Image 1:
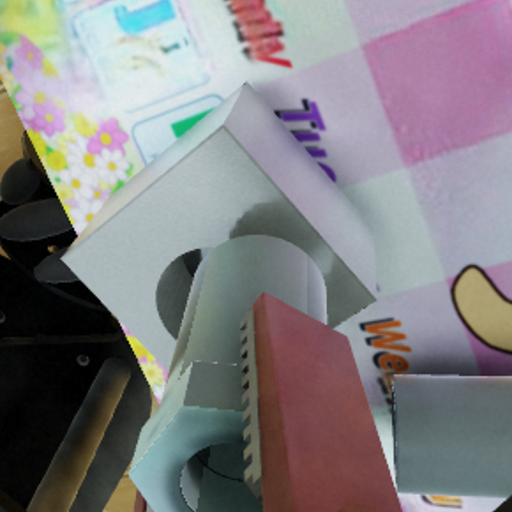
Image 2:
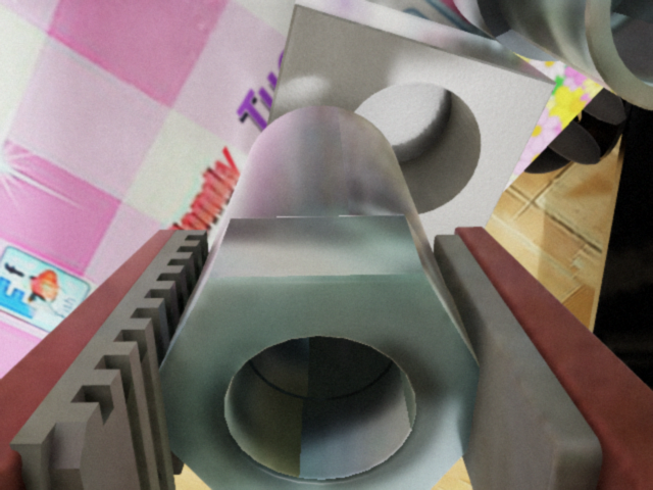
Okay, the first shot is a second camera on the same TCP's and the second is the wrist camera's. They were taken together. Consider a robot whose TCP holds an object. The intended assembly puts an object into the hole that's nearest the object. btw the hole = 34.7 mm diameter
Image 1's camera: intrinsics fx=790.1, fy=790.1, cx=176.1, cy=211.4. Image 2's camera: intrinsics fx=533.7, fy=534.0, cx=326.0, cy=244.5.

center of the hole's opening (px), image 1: (216, 304)
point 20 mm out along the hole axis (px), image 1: (204, 341)
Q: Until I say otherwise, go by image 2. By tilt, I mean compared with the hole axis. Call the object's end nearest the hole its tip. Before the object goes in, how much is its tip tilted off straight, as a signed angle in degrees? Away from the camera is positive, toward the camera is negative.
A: +4°
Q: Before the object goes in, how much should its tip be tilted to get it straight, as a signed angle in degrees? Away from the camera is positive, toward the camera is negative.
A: -4°
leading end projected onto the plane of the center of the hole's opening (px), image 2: (322, 142)
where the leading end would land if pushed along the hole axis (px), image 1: (267, 253)
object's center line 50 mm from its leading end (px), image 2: (320, 328)
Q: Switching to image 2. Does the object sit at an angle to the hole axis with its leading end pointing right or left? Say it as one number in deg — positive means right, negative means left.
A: -1
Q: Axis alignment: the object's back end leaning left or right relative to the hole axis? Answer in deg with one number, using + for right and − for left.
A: 1
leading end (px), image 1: (258, 294)
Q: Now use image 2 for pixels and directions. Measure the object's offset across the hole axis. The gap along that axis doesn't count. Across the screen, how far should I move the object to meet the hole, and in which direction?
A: 21 mm to the right
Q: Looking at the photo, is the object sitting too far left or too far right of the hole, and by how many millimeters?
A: Too far left, 21 mm
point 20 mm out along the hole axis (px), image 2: (421, 187)
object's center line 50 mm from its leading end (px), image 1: (242, 432)
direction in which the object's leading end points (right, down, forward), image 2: [-0.01, -0.46, 0.89]
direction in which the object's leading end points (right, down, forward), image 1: [0.15, -0.41, 0.90]
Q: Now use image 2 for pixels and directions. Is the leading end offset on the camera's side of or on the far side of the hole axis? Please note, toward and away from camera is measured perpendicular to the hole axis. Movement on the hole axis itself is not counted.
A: camera's side
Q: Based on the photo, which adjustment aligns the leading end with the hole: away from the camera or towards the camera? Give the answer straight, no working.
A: away
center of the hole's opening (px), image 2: (409, 153)
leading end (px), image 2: (321, 183)
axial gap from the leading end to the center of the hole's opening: 24 mm
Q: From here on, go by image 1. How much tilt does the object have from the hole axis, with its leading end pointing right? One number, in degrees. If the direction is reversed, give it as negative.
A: -3
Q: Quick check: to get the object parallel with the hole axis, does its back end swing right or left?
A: left
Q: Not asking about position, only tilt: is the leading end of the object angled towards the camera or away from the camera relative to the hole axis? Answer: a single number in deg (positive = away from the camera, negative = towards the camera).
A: -2
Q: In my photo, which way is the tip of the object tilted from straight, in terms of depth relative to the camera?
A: Toward the camera
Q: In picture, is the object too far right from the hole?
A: Yes
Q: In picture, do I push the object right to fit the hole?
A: No
